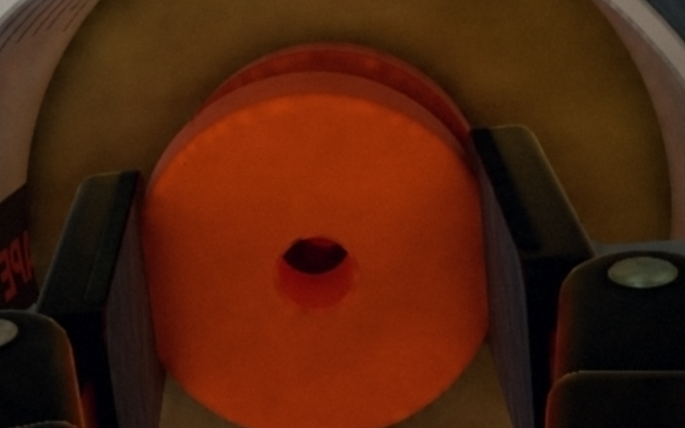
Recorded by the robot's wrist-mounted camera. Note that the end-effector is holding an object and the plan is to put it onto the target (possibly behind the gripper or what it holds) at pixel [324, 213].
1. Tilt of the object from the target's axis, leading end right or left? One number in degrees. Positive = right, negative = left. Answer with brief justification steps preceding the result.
Leading end at (314, 238)
10 mm back along its center line: (316, 275)
If it were straight, that would be at (306, 263)
The difference has a component of 9.8 px right
At about 10.32 px/mm, that's 9.8 / 10.32 = 0.9 mm
Its back end leans asin(0.9 / 10) = 5° that way, so its leading end points left
So: -5

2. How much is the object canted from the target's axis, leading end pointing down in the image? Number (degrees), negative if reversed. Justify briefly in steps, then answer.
Leading end at (314, 238)
10 mm back along its center line: (316, 275)
If it were straight, that would be at (306, 263)
The difference has a component of 12.1 px down in the image
At about 10.09 px/mm, that's 12.1 / 10.09 = 1.2 mm
Its back end leans asin(1.2 / 10) = 7° that way, so its leading end points up in the image
So: -7

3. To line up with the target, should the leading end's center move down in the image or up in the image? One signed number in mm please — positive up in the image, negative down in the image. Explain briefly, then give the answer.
Leading end at (314, 238), target at (324, 213)
Gap along the axis ≈ 10.5 mm
Pushed straight on, it lands at (321, 216)
Its miss has a component of 2.6 px down in the image
Scale that way ≈ 8.94 px/mm
Offset = 2.6 / 8.94 = 0.3 mm
So: 0.3

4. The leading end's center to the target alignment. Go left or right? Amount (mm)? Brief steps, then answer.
Leading end at (314, 238), target at (324, 213)
Gap along the axis ≈ 10.5 mm
Pushed straight on, it lands at (321, 216)
Its miss has a component of 3.7 px left
Scale that way ≈ 9.11 px/mm
Offset = 3.7 / 9.11 = 0.4 mm
So: 0.4 mm right
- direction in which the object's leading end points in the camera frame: [-0.01, -0.25, 0.97]
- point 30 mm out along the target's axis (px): (302, 286)
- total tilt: 9 degrees
